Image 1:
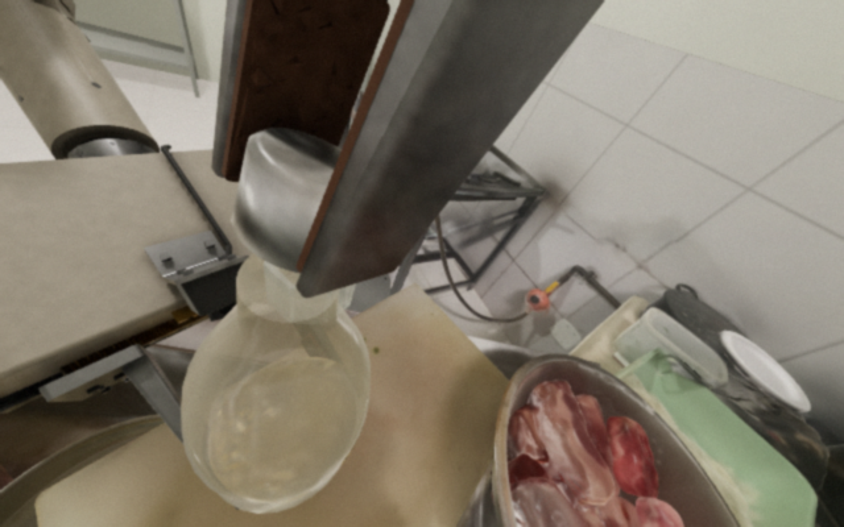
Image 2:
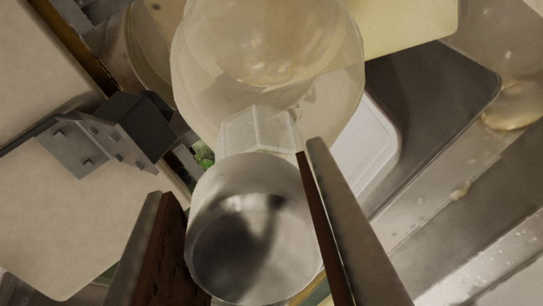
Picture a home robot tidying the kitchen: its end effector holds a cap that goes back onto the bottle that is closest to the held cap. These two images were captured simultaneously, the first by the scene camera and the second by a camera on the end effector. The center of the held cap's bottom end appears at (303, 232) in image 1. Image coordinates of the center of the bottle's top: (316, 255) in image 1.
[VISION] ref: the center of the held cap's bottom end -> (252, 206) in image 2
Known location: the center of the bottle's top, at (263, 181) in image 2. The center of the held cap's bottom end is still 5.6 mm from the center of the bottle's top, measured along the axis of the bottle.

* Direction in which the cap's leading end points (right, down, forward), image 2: [-0.07, -0.45, 0.89]

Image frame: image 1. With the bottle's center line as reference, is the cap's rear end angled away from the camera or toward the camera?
Away

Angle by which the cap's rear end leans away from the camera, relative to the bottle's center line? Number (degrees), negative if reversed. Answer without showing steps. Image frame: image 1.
5
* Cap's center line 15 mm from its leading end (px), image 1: (322, 183)
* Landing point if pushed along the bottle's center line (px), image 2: (251, 189)
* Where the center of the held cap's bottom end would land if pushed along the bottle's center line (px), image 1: (302, 247)
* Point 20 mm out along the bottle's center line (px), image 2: (271, 246)

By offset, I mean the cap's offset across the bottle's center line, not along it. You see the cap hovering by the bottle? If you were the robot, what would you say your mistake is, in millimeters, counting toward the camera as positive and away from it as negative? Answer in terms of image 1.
-3 mm

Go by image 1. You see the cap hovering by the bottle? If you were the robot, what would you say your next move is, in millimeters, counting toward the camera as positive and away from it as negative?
+3 mm

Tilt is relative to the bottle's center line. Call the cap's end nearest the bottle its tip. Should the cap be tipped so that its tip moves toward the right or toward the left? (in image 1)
Its tip should move toward the right.

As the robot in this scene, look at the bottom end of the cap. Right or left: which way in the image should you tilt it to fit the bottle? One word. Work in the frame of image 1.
right
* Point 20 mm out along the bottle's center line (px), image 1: (321, 192)
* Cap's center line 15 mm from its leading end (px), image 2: (254, 244)
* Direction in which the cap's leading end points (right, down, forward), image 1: [-0.53, 0.69, 0.49]

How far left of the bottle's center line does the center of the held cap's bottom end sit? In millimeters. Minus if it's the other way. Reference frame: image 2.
3

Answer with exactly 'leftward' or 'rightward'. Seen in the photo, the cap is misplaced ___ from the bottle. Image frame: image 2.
leftward
